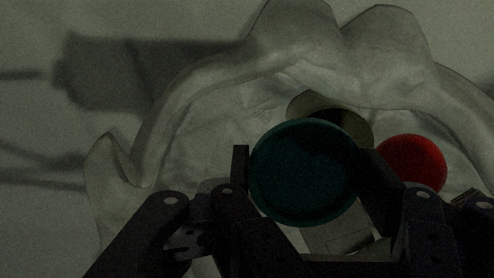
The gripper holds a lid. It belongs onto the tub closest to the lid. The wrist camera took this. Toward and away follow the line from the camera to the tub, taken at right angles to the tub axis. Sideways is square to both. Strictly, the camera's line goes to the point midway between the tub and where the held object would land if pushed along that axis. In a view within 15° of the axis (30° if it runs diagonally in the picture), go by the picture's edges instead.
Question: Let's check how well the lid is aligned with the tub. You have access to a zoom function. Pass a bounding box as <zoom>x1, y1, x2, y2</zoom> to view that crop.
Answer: <zoom>170, 18, 430, 278</zoom>
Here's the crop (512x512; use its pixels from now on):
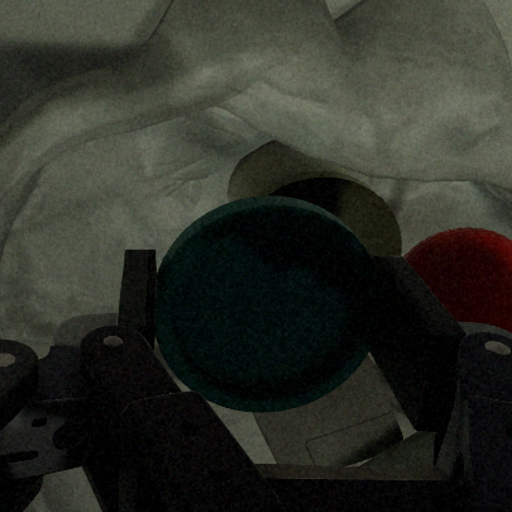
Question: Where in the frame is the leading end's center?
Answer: (263, 301)
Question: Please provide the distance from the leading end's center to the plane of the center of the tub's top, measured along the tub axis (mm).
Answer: 30.9 mm
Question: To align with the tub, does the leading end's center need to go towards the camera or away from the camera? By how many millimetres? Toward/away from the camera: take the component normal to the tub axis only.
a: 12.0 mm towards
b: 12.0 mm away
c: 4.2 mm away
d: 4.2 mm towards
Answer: b
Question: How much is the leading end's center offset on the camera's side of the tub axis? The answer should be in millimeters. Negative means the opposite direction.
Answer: +12.0
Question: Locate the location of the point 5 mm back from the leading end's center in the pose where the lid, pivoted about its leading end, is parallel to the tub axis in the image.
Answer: (266, 312)
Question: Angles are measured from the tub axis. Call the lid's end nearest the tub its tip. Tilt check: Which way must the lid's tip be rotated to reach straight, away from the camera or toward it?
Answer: The tip must be rotated 4° toward the camera.
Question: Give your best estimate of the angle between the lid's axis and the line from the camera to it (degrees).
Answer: 27°
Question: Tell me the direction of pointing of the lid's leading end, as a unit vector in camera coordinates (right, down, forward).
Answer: [-0.01, -0.35, 0.94]
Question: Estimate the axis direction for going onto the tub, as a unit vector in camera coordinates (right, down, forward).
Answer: [-0.02, -0.42, 0.91]
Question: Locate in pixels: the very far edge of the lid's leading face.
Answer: (301, 388)
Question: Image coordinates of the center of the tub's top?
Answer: (316, 258)
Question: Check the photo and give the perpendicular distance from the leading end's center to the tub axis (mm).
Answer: 20.0 mm
